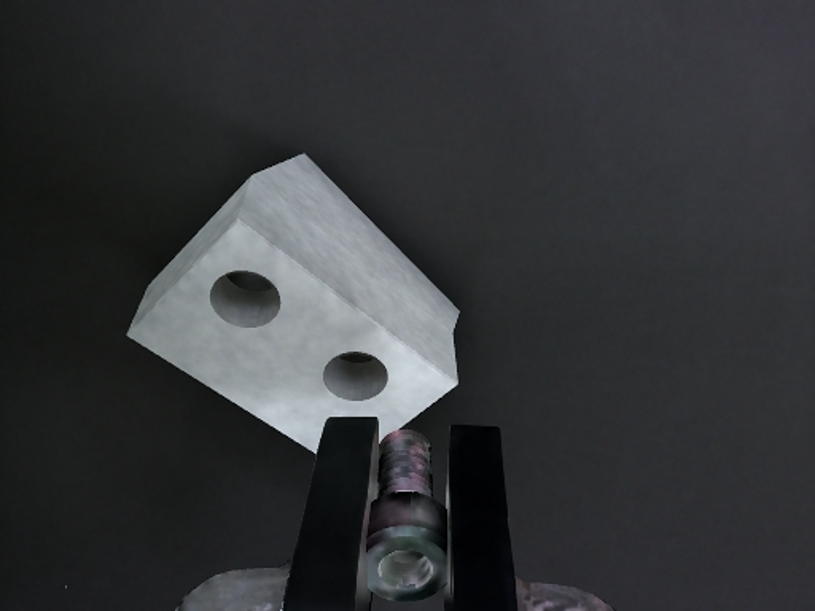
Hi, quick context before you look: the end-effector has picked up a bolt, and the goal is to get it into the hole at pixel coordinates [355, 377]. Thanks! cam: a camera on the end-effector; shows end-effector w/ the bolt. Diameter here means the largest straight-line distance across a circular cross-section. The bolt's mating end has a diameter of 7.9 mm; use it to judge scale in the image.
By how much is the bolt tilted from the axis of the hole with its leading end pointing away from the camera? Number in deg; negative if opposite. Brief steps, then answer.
If it were straight, the bolt would be seen about 46° from end-on
It's seen about 38° from end-on
Its back end leans 46 - 38 = 8° toward the camera, so its leading end points away from the camera
Answer: 8
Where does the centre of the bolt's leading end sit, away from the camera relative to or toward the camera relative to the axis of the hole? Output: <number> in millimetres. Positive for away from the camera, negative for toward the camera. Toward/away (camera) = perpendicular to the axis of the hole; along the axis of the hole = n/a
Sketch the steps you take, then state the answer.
Leading end at x=404, y=450, hole at x=355, y=377
Gap along the axis ≈ 21.8 mm
Pushed straight in, it lands at x=402, y=358
Its miss has a component of 19.5 px toward the camera
Scale that way ≈ 4.37 px/mm
Offset = 19.5 / 4.37 = 4.5 mm
Answer: -4.5
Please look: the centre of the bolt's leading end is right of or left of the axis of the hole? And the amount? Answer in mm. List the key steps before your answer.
Leading end at x=404, y=450, hole at x=355, y=377
Gap along the axis ≈ 21.8 mm
Pushed straight in, it lands at x=402, y=358
Its miss has a component of 46.8 px right
Scale that way ≈ 5.72 px/mm
Offset = 46.8 / 5.72 = 8.2 mm
Answer: right, 8.2 mm
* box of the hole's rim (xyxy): [322, 351, 388, 401]
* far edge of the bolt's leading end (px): x=403, y=471
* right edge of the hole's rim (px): x=388, y=377
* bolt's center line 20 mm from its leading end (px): x=405, y=548
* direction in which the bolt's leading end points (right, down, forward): [-0.01, -0.46, 0.89]
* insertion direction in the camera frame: [-0.02, -0.58, 0.81]
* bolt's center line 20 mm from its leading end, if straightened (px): x=407, y=563
